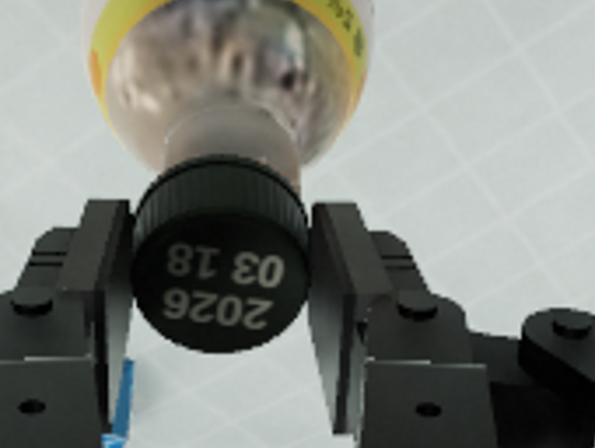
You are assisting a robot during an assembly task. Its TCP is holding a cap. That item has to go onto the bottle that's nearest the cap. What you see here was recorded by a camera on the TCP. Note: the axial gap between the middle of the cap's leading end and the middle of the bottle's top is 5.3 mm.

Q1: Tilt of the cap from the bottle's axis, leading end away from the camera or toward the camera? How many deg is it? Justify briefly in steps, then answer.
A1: If it were straight, the cap would be seen about 41° from end-on
It's seen about 32° from end-on
Its tail end leans 41 - 32 = 9° toward the camera, so its leading end points away from the camera
Answer: away, 9°
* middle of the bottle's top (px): (231,211)
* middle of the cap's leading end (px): (220,231)
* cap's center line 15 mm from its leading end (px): (220,281)
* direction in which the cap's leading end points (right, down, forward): [0.00, -0.41, 0.91]
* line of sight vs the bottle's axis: 40°
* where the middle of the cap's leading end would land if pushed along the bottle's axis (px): (220,212)
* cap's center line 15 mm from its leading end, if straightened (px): (221,293)
